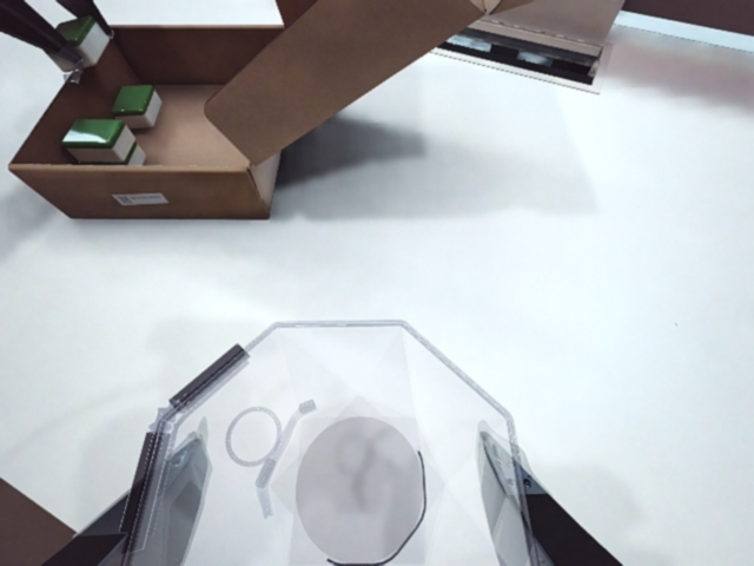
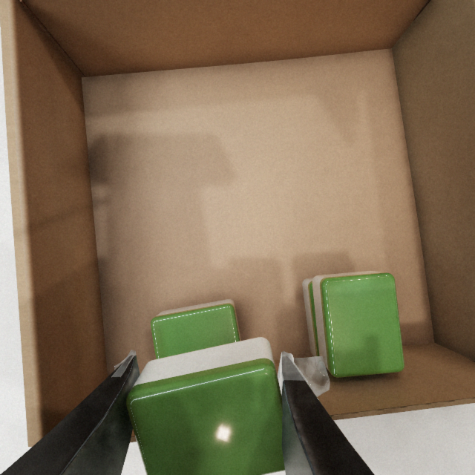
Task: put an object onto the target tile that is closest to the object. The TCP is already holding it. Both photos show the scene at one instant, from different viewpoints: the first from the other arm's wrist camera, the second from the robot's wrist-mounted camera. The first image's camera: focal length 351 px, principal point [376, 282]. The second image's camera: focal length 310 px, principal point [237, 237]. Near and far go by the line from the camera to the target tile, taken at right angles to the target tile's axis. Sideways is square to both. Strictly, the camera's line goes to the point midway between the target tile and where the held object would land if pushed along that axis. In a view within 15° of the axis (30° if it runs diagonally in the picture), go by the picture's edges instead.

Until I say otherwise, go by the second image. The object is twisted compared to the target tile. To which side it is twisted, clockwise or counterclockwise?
Counterclockwise
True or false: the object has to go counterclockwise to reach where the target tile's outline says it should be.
False.
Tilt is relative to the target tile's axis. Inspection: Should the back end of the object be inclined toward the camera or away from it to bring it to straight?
The back end should be inclined 9.1° toward the camera.
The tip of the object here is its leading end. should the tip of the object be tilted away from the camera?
yes
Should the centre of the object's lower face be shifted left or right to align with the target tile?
Left
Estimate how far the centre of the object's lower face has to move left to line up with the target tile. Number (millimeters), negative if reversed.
14
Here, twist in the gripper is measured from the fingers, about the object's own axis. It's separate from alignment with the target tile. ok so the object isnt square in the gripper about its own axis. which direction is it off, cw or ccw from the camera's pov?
ccw
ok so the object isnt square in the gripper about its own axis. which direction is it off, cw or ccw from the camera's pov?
ccw
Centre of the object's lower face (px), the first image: [88, 57]
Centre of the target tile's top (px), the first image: [131, 97]
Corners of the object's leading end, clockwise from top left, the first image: [80, 49], [111, 40], [97, 65], [63, 74]
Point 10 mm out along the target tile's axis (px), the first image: [125, 88]
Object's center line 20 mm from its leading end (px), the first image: [68, 32]
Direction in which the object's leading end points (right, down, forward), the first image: [0.17, 0.49, 0.85]
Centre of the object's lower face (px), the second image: [216, 389]
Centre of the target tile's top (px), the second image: [196, 343]
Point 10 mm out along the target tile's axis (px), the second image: [193, 349]
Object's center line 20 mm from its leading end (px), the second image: [211, 430]
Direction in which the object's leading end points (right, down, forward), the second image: [0.01, -0.11, 0.99]
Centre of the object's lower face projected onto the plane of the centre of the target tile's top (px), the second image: [222, 348]
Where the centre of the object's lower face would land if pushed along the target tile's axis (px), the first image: [123, 105]
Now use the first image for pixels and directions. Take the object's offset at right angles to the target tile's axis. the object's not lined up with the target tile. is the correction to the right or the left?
to the right
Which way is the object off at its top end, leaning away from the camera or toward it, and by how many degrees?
Away from the camera, 7.2°
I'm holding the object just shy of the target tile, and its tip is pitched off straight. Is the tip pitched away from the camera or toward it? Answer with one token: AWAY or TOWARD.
TOWARD
